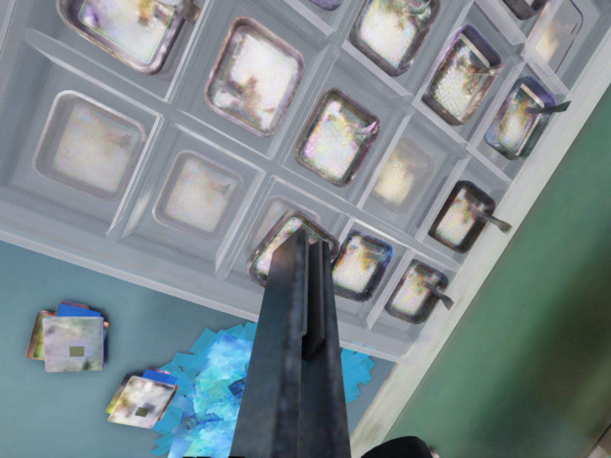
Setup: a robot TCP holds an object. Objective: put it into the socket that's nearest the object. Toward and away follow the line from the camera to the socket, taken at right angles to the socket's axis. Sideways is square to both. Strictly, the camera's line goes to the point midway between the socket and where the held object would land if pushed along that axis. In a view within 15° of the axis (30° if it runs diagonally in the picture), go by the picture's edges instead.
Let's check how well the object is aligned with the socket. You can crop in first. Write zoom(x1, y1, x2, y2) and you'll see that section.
zoom(180, 120, 460, 400)
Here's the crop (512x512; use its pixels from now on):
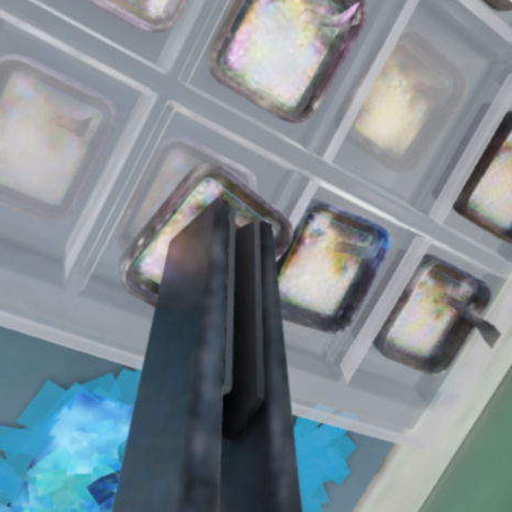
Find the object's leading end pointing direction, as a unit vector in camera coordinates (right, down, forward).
[-0.30, -0.33, 0.90]
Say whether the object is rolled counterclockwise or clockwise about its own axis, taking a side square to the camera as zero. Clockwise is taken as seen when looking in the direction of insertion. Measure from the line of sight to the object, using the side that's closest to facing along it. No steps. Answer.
counterclockwise
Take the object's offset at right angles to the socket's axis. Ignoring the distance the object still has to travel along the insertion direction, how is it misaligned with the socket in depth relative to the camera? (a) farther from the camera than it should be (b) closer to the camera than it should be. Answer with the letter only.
a
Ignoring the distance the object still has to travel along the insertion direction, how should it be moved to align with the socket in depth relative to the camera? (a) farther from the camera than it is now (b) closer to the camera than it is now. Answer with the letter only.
b
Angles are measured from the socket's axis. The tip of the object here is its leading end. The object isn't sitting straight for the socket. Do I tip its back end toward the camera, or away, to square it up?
Toward
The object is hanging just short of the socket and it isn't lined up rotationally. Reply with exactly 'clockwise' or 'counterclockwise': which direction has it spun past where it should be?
clockwise
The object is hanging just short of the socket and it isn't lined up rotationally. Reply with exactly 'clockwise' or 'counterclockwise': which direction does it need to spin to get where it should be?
counterclockwise
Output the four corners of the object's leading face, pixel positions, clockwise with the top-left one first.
(203, 150), (290, 220), (203, 323), (108, 267)
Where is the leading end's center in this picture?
(203, 243)
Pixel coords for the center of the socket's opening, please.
(199, 231)
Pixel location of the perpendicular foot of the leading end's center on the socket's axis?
(200, 234)
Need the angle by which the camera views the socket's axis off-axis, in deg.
22°
